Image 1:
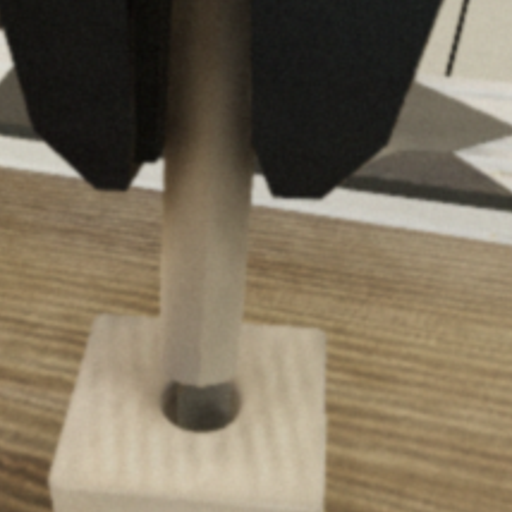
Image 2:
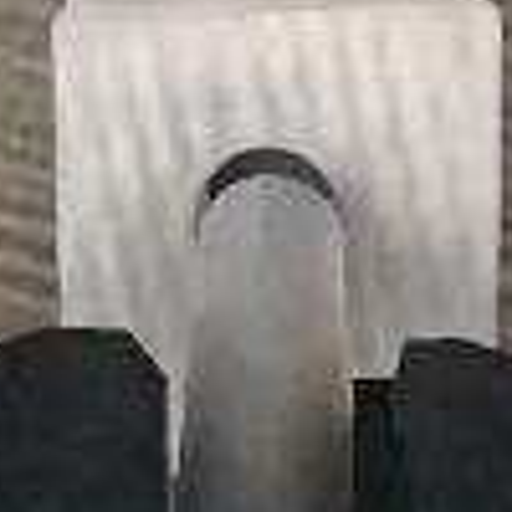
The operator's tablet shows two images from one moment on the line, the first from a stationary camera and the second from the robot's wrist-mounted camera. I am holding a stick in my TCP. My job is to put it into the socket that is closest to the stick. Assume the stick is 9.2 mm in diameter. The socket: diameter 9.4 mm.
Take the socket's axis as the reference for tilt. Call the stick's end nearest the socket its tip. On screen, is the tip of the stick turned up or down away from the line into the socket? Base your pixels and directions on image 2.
up
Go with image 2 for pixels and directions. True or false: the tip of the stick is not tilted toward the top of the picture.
False
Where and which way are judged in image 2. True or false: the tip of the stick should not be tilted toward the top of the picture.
True
